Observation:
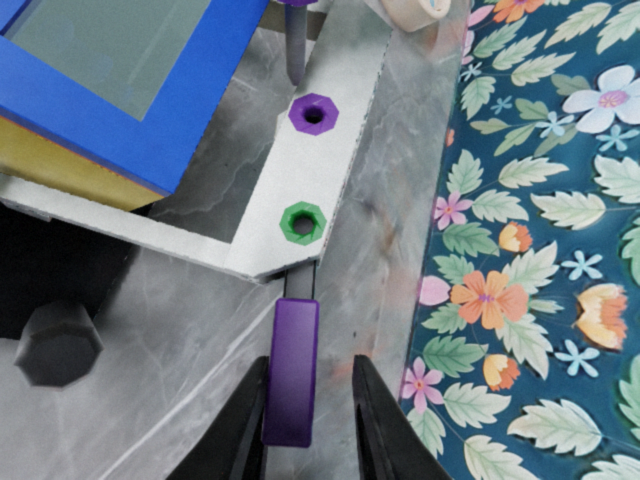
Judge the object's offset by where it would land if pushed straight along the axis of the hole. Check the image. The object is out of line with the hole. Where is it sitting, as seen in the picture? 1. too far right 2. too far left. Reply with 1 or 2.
2
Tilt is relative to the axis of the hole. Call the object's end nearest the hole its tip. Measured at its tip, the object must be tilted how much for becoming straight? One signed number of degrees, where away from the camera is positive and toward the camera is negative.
+4°
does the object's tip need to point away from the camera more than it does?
yes
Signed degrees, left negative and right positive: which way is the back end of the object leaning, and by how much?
+4°
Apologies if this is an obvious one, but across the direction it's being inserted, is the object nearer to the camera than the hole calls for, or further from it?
further
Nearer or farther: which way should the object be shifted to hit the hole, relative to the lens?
Nearer
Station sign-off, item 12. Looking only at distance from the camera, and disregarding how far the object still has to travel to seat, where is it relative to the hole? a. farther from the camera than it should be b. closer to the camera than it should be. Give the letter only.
a
